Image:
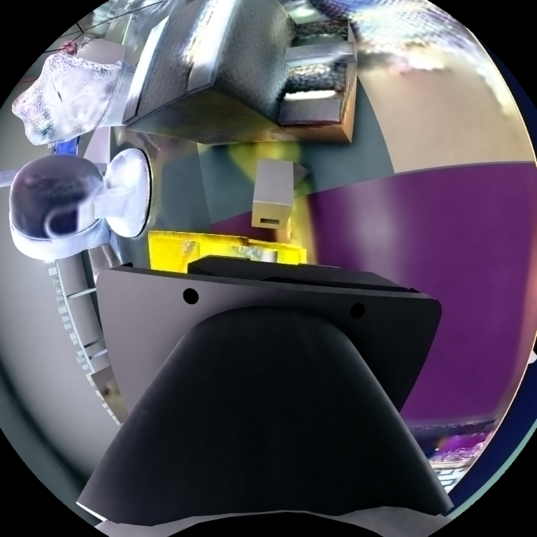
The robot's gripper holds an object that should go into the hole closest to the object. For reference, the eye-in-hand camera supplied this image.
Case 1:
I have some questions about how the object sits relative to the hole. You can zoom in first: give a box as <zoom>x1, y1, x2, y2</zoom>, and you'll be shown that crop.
<zoom>220, 190, 320, 290</zoom>
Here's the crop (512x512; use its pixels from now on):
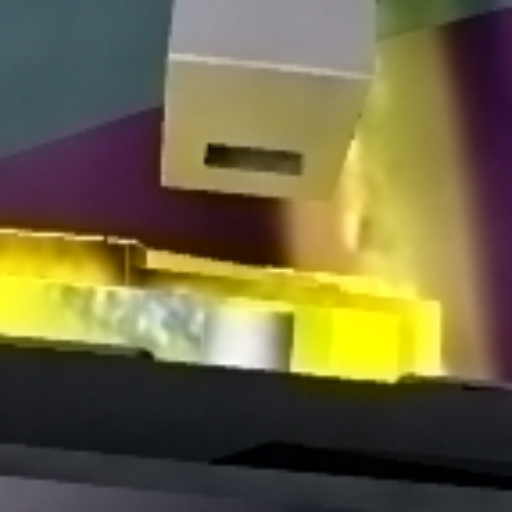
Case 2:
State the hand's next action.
Swing the object's tail end 7° to the near side, pivoting on its leading end. Roll it 5° clockwise, as seen from its tail end. Shift the object 4.0 mm to the near side. Then slide it straight in.
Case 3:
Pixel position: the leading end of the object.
(250, 313)
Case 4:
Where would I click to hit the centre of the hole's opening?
(256, 159)
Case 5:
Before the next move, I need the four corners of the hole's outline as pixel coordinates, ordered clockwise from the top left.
(206, 143), (310, 153), (303, 176), (203, 166)
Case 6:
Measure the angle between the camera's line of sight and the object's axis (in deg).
74
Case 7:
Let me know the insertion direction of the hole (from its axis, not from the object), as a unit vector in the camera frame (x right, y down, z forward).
[0.06, -0.95, 0.32]
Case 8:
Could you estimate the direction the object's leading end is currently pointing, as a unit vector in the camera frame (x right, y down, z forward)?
[0.08, -0.97, 0.21]
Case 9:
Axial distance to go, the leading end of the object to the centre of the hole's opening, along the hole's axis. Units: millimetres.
23.5 mm
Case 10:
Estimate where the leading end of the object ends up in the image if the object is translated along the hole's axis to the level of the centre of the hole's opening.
(258, 173)
